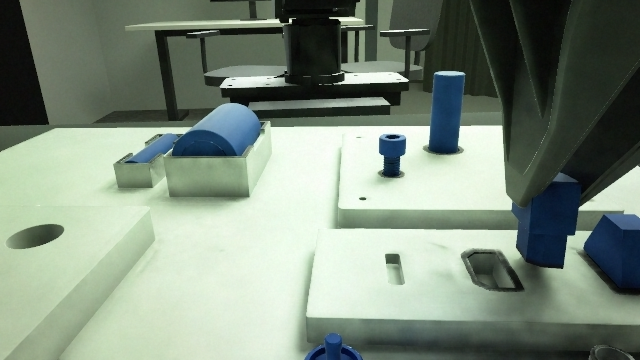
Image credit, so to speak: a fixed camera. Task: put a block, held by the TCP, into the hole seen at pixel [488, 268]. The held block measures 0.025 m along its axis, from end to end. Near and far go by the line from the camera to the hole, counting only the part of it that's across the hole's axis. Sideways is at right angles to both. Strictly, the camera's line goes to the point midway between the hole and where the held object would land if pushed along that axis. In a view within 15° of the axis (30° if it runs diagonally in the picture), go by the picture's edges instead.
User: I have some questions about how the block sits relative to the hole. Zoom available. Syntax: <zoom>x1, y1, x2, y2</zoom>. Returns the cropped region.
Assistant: <zoom>420, 140, 640, 360</zoom>
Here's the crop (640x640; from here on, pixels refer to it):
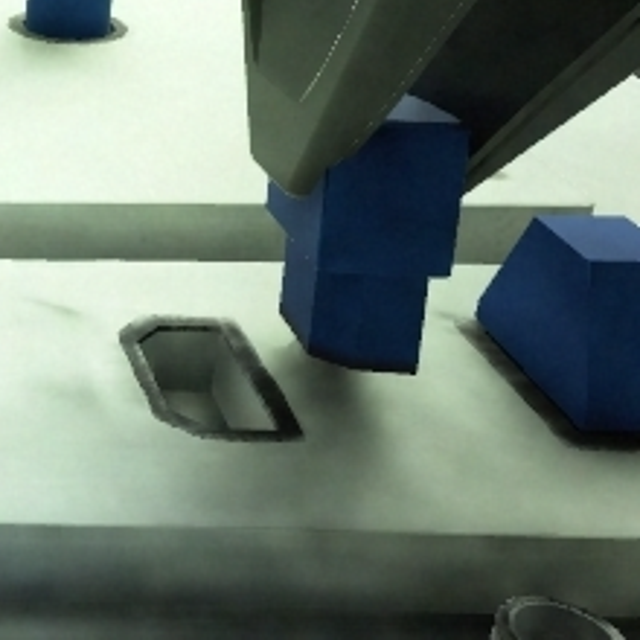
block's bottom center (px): [339, 336]

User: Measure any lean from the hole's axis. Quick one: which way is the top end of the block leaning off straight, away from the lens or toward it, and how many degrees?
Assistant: Away from the lens, 9°
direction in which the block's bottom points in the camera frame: [0.00, 0.98, 0.22]
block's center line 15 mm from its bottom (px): [355, 196]
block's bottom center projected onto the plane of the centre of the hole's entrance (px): [331, 375]
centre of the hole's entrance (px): [199, 373]
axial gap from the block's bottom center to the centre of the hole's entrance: 0.0048 m
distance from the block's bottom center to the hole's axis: 0.0136 m
